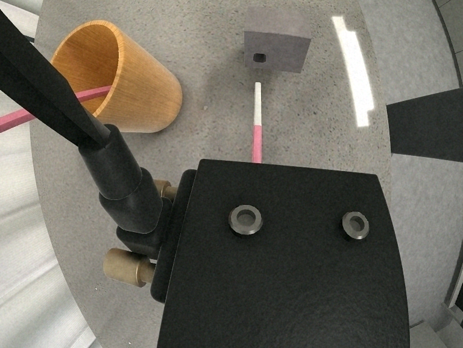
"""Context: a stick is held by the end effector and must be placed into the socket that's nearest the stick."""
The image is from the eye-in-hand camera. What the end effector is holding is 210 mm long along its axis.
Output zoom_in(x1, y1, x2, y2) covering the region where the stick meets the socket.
zoom_in(210, 20, 310, 120)
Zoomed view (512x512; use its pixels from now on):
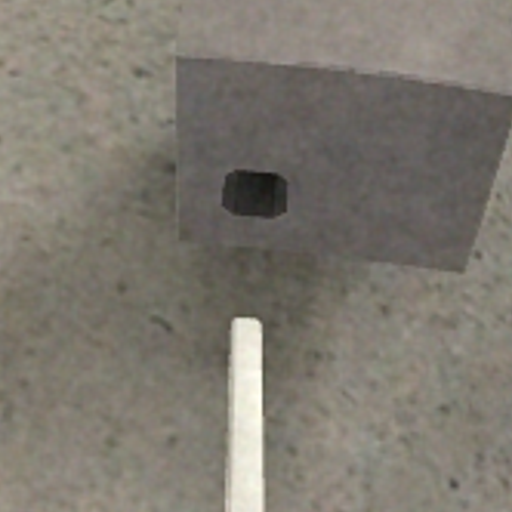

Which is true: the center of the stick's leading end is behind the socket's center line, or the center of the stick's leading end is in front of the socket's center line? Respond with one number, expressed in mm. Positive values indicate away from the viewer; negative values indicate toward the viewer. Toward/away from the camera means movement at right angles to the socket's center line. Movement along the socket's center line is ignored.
5.7

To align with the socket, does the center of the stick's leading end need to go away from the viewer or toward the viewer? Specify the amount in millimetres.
5.7 mm toward

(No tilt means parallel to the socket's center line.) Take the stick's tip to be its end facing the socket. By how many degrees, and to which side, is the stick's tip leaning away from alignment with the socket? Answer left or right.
4 degrees, left

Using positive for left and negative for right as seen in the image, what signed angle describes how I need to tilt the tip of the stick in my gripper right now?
-4°
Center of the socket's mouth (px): (255, 194)
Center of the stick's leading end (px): (245, 323)
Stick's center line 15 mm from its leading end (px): (245, 400)
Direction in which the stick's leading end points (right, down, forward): [0.06, -0.97, 0.24]
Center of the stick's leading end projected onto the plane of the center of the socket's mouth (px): (254, 217)
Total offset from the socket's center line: 5.7 mm
